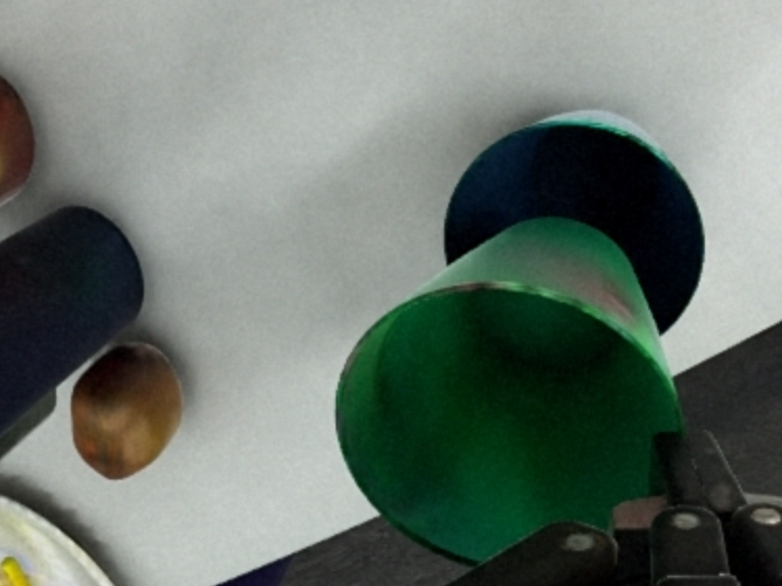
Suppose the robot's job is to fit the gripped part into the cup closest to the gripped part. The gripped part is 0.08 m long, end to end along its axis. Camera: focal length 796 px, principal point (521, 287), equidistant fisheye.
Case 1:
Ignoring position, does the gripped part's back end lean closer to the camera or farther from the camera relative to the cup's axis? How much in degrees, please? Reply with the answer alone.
1° closer
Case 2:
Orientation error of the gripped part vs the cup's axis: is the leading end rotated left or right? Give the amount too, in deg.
0°
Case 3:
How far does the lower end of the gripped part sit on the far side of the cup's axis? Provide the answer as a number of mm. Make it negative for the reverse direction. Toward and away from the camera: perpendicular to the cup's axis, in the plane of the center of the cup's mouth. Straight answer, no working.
+16.3
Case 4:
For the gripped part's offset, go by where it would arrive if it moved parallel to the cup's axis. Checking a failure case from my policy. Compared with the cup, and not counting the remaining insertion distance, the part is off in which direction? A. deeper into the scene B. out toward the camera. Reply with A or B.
A
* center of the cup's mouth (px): (572, 250)
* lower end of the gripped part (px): (554, 296)
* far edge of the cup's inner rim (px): (542, 356)
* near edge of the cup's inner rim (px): (605, 129)
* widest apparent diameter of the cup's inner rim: 255 px
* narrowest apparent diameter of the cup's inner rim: 234 px
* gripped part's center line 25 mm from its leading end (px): (543, 334)
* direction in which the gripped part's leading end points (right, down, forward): [0.16, -0.41, 0.90]
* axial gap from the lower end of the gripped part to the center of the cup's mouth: 0.8 mm
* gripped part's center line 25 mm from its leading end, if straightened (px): (543, 335)
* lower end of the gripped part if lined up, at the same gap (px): (572, 251)
